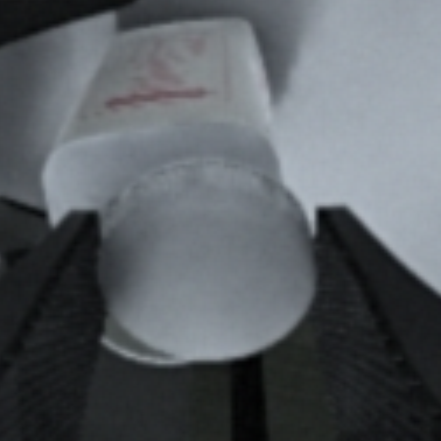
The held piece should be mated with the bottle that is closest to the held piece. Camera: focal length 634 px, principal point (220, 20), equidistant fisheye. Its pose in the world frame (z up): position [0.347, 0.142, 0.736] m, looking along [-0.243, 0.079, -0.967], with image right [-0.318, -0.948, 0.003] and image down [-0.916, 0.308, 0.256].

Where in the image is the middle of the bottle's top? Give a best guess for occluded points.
(160, 306)
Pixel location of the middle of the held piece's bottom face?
(208, 249)
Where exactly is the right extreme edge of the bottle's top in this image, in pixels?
(246, 312)
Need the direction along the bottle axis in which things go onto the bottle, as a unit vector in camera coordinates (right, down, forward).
[0.00, -0.26, 0.97]
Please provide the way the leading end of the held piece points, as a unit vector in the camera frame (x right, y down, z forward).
[-0.01, -0.23, 0.97]
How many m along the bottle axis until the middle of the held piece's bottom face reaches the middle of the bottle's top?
0.0026 m
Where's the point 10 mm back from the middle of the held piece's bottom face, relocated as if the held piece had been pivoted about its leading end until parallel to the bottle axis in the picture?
(207, 282)
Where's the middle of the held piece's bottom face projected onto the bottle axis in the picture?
(159, 314)
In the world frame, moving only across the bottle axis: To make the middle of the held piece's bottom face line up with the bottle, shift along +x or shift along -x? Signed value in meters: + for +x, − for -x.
-0.0127
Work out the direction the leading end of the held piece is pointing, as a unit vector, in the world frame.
[-0.02, 0.01, -1.00]
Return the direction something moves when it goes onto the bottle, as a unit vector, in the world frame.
[0.00, 0.00, -1.00]
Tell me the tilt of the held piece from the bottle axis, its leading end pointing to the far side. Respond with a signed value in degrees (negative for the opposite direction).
+1
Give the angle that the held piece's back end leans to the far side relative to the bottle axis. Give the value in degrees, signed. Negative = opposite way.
-1
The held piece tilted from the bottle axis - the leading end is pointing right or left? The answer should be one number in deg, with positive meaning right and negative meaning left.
0
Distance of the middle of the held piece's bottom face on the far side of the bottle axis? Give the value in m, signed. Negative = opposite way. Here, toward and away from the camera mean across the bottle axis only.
-0.0176
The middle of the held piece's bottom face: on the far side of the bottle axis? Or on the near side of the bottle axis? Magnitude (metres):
0.0176 m to the near side
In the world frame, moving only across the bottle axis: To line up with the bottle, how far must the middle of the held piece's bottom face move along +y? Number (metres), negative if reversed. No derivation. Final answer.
+0.0149
